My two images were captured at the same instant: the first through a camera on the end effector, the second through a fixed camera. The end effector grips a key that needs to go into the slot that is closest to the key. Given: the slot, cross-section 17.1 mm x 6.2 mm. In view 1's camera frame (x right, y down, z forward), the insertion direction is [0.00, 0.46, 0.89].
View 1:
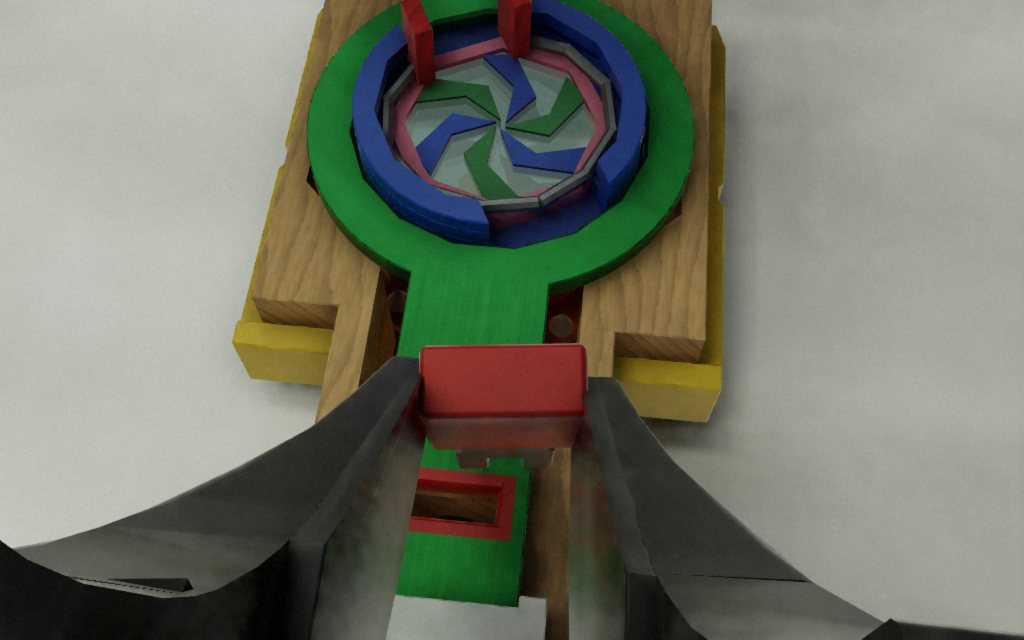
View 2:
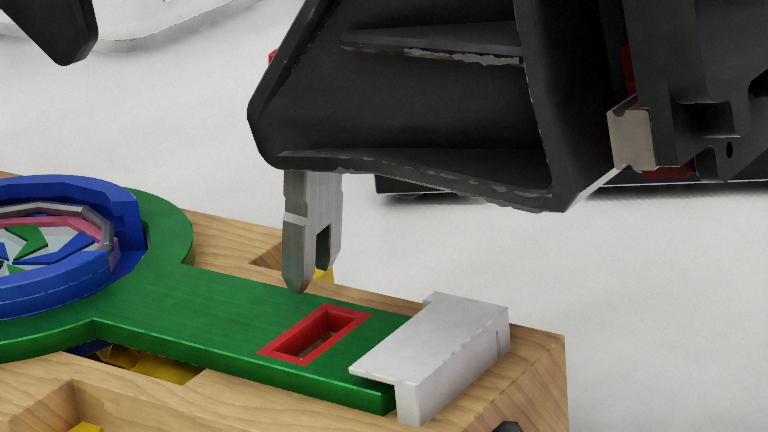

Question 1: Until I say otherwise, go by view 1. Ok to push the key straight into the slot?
Not yet. Swing the key's top 9 degrees farther from the camera, pivoting on its bottom. Twist it 7 degrees clockwise, as seen from its top. Shift the key 10.5 mm left and 5.2 mm closer to the camera. Then slide it straight in.
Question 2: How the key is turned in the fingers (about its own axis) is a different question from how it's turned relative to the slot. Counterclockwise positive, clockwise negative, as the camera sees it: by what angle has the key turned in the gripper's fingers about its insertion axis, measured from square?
7°
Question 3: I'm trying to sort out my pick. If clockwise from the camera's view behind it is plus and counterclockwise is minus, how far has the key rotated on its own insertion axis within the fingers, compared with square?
-7°
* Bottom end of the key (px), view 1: (505, 458)
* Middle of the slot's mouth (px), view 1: (449, 502)
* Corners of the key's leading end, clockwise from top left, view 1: (464, 449), (545, 448), (546, 467), (464, 468)
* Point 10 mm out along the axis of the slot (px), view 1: (446, 483)
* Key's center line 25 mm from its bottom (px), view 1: (504, 426)
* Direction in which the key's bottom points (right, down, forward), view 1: [0.00, 0.32, 0.95]
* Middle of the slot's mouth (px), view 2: (315, 333)
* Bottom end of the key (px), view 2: (311, 279)
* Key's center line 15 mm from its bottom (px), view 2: (313, 214)
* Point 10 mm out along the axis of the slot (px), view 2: (310, 287)
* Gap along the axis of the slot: 6.1 mm
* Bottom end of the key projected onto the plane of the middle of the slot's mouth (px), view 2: (314, 306)
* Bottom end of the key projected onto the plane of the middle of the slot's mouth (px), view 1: (505, 469)
